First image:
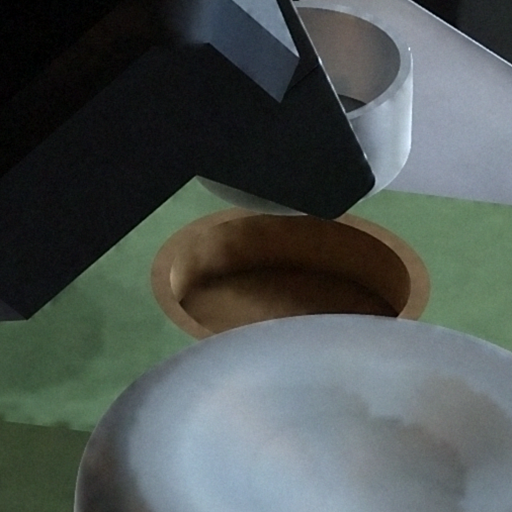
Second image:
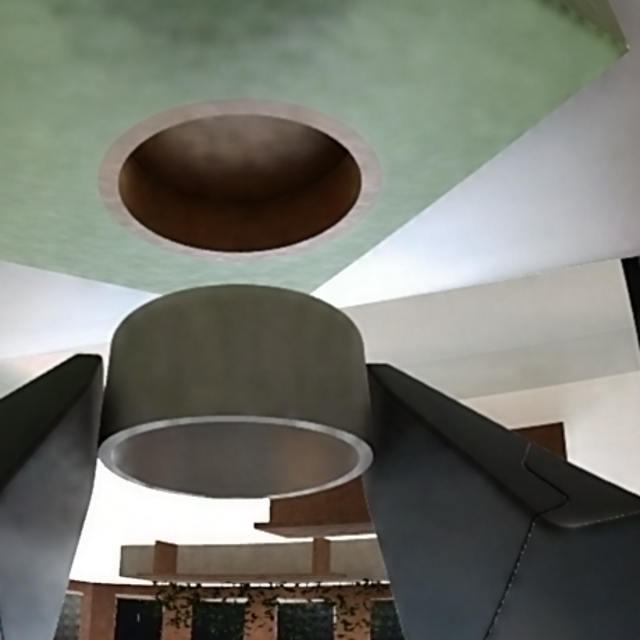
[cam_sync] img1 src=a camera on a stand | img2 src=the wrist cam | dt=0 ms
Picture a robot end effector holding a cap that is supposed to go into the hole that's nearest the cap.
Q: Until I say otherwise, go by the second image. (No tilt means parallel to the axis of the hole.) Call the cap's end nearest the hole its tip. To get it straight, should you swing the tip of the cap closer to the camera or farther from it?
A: closer
